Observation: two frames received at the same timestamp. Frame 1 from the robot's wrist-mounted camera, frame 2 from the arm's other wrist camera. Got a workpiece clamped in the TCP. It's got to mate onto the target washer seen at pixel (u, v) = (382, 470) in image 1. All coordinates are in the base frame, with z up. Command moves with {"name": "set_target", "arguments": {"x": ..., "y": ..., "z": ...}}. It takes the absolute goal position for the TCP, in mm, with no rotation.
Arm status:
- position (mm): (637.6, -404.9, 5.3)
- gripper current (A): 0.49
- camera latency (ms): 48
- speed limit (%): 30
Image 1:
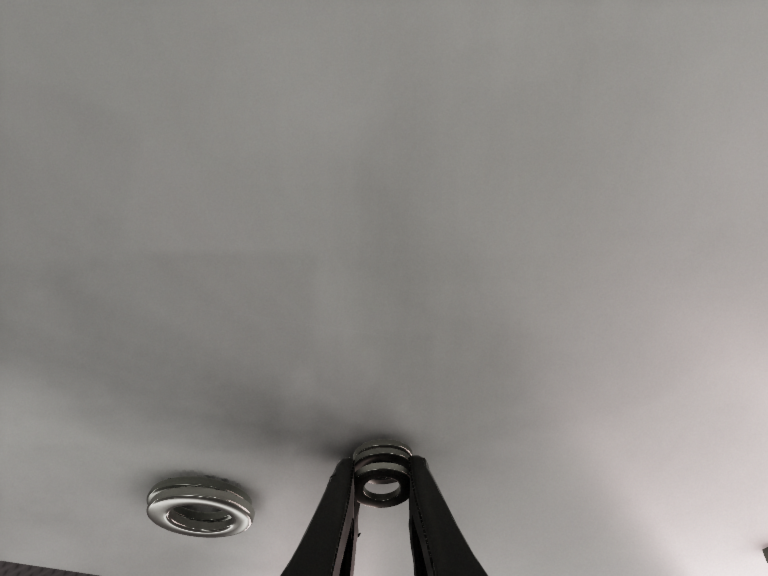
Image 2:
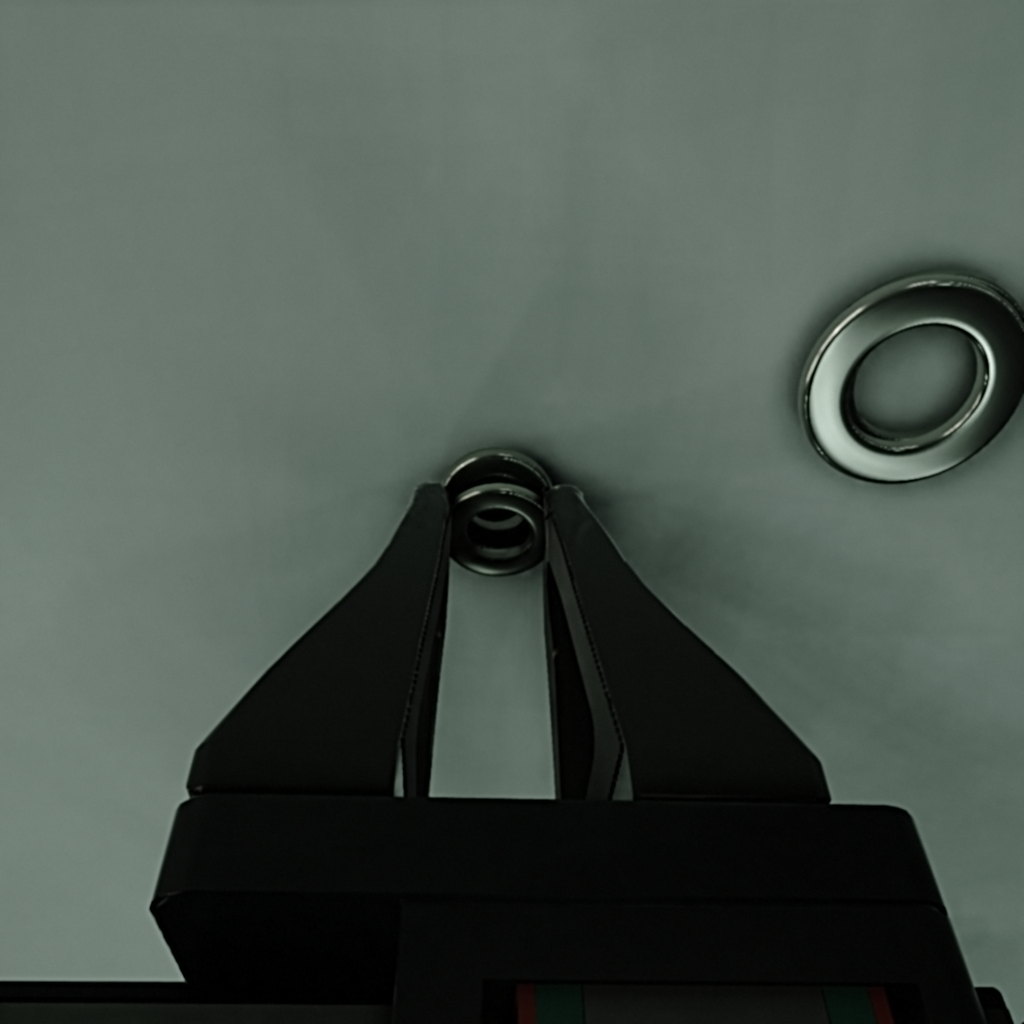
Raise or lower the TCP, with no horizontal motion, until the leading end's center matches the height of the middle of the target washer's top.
{"name": "set_target", "arguments": {"x": 637.6, "y": -404.9, "z": 0.9}}
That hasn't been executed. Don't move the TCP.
{"name": "set_target", "arguments": {"x": 637.6, "y": -404.9, "z": 5.3}}
